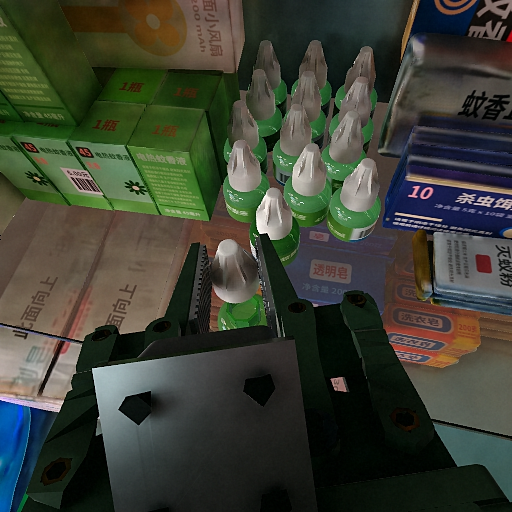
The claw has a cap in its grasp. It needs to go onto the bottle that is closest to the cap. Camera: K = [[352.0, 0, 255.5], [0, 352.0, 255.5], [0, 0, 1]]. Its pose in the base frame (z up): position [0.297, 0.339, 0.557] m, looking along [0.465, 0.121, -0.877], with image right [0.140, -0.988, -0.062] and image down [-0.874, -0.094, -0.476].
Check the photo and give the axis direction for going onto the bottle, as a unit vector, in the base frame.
[0.00, 0.00, -1.00]

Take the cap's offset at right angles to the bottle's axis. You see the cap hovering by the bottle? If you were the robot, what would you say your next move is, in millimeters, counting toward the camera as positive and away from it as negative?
+5 mm

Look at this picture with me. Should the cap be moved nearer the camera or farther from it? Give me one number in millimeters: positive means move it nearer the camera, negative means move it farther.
+5 mm

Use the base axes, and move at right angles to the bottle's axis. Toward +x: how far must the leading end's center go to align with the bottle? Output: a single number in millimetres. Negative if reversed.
-5

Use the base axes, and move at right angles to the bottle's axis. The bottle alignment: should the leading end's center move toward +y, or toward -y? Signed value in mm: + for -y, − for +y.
2
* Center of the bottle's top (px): (242, 305)
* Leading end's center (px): (236, 281)
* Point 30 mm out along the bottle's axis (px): (237, 286)
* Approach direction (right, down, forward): [0.06, 0.48, 0.88]
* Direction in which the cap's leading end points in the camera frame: [0.05, 0.47, 0.88]
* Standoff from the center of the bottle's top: 27 mm
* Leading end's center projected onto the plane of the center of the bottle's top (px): (241, 298)
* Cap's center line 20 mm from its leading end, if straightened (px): (232, 265)
